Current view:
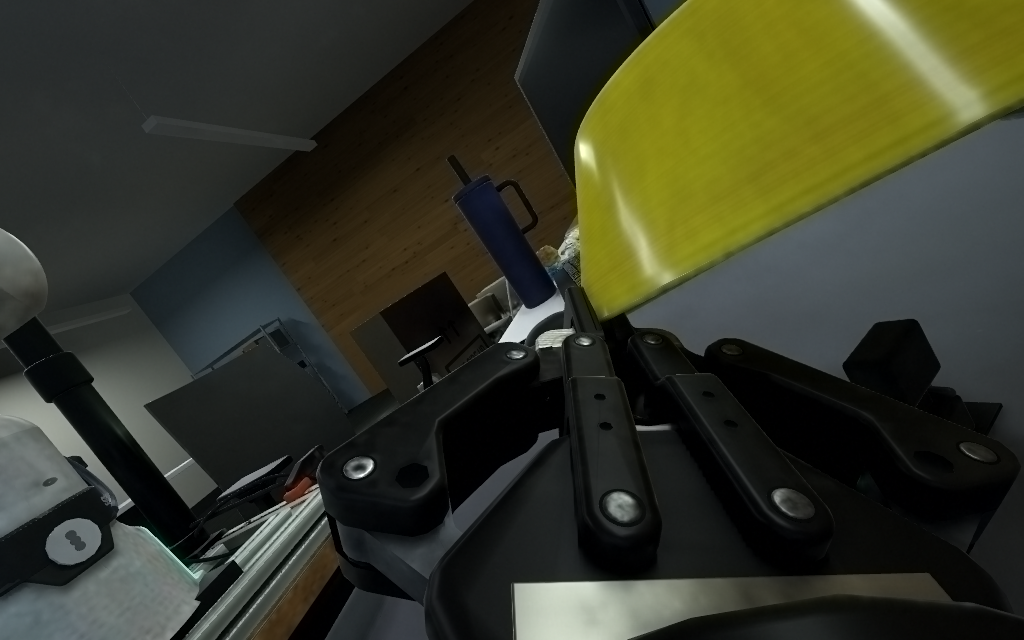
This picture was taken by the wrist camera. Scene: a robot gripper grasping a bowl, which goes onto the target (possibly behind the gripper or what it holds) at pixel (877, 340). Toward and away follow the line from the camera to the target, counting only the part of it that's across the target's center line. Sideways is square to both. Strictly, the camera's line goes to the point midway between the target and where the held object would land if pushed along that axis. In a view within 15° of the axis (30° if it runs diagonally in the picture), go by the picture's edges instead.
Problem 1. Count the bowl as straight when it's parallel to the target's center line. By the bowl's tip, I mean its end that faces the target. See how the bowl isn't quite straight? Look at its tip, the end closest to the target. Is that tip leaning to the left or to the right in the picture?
Right
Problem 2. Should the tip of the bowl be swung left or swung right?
It should be swung left.
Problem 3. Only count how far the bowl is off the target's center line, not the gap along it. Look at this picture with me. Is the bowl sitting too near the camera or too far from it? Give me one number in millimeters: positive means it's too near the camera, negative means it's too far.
+2.3 mm
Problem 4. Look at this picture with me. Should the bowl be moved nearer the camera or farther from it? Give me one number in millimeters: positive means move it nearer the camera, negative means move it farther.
-2.3 mm
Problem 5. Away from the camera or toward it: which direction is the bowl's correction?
Away from the camera.
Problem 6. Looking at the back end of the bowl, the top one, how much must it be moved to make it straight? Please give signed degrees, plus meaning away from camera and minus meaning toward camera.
-15°
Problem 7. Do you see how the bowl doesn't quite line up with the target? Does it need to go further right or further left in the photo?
It needs to go further left.
